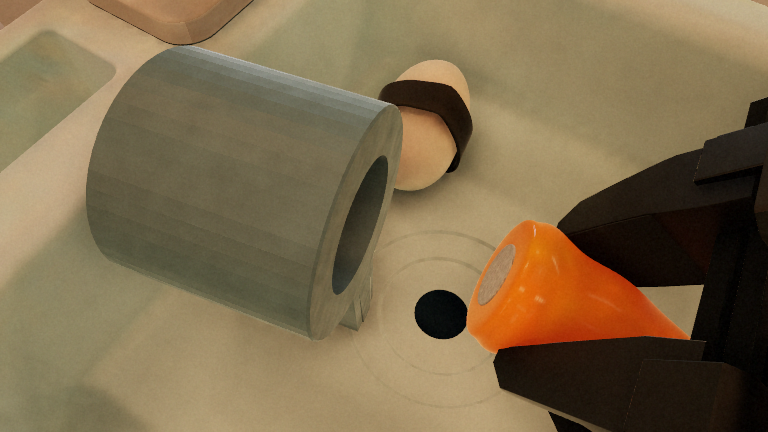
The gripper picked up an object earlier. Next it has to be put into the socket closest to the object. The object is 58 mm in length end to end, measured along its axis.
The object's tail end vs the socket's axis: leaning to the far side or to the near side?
Far side
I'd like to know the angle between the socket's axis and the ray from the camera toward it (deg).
78°
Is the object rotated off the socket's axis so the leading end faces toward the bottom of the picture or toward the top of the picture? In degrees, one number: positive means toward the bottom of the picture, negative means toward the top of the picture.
-10
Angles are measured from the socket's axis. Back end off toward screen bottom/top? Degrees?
Toward screen bottom, 10°
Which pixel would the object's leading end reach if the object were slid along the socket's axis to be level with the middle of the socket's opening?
(362, 228)
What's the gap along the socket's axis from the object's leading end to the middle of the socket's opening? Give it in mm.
33 mm
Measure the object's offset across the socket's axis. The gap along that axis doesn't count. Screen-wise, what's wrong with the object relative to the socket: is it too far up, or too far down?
It's too far down on the screen.
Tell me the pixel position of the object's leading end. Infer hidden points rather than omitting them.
(495, 273)
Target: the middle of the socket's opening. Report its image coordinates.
(362, 225)
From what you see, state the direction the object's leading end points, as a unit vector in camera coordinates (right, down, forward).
[-0.88, -0.48, -0.04]
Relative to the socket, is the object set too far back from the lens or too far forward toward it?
Too far back from the lens, 2 mm.
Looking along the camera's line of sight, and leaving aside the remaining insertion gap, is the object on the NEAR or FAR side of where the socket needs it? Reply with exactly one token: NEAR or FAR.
FAR
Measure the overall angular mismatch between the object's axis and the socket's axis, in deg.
16°
